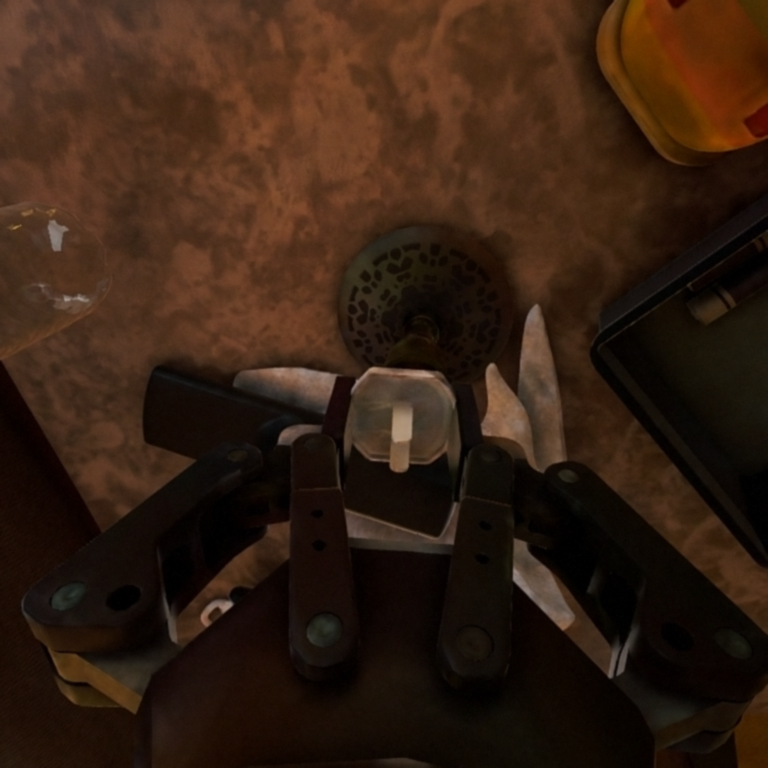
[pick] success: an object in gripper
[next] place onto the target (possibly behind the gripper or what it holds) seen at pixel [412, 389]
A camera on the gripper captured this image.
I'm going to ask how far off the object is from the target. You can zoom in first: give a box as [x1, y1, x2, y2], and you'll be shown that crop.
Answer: [250, 230, 530, 510]
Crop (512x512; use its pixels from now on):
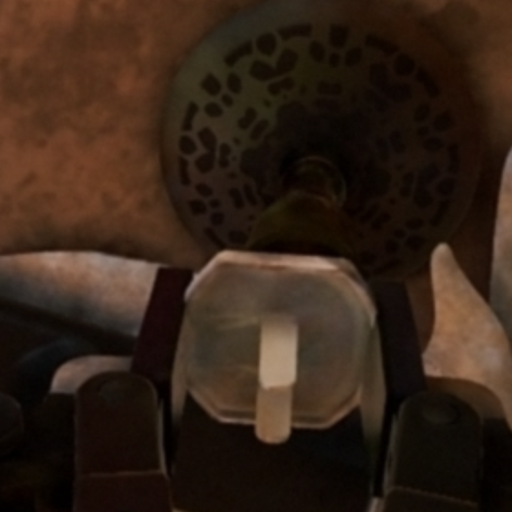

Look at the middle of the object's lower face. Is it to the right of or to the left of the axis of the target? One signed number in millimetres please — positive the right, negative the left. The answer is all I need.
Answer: -2

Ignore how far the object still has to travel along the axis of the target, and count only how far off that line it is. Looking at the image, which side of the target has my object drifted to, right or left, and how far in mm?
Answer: Left, 2 mm

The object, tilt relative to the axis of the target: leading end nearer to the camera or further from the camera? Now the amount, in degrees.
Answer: Nearer, 12°

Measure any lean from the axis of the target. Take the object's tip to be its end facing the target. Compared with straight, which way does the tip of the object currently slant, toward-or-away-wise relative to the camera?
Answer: Toward the camera

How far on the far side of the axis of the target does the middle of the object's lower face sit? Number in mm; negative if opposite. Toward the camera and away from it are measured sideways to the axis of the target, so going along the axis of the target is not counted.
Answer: -6

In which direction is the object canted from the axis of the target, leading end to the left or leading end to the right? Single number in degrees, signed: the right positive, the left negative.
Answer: -5

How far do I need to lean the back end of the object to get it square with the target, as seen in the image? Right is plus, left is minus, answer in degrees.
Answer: -5°
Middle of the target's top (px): (297, 292)
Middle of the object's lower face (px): (278, 338)
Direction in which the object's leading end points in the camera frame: [0.06, -0.63, 0.77]
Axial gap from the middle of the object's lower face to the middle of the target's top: 31 mm
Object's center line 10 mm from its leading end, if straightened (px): (273, 367)
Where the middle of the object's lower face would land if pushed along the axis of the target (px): (291, 264)
